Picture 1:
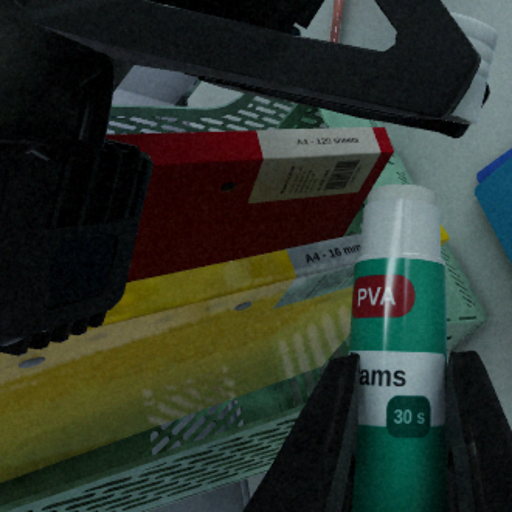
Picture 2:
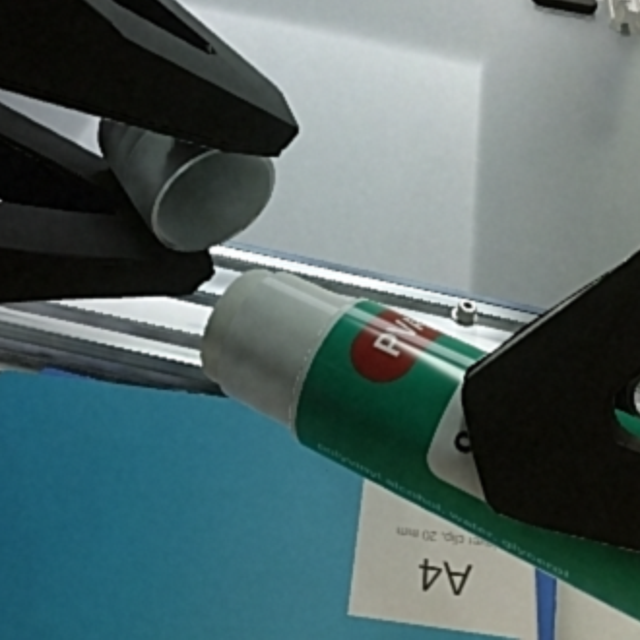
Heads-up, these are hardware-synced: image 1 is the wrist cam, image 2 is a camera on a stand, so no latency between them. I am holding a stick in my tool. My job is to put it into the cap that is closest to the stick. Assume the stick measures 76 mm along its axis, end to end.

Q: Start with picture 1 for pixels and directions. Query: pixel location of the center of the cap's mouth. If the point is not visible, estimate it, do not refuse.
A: (432, 113)
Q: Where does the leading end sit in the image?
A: (402, 194)
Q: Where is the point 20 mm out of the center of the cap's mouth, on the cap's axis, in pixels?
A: (409, 204)
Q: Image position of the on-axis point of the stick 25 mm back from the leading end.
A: (398, 310)
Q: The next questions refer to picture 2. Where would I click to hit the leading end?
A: (235, 322)
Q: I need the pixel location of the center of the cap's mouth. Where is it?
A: (215, 199)
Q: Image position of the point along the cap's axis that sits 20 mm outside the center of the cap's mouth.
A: (284, 294)
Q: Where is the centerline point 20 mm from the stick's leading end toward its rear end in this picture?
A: (366, 385)
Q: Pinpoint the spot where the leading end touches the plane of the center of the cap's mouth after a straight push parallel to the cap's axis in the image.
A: (173, 229)
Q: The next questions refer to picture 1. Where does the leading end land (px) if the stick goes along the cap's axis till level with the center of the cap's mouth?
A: (422, 113)
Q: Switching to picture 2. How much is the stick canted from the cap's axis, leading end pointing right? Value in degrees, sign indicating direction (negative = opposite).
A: -26
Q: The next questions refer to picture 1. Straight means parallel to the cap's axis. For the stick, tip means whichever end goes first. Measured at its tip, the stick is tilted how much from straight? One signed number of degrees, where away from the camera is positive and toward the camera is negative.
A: +24°
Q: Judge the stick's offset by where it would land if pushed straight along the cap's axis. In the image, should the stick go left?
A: No
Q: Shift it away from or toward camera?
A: Toward
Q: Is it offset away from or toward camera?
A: Away
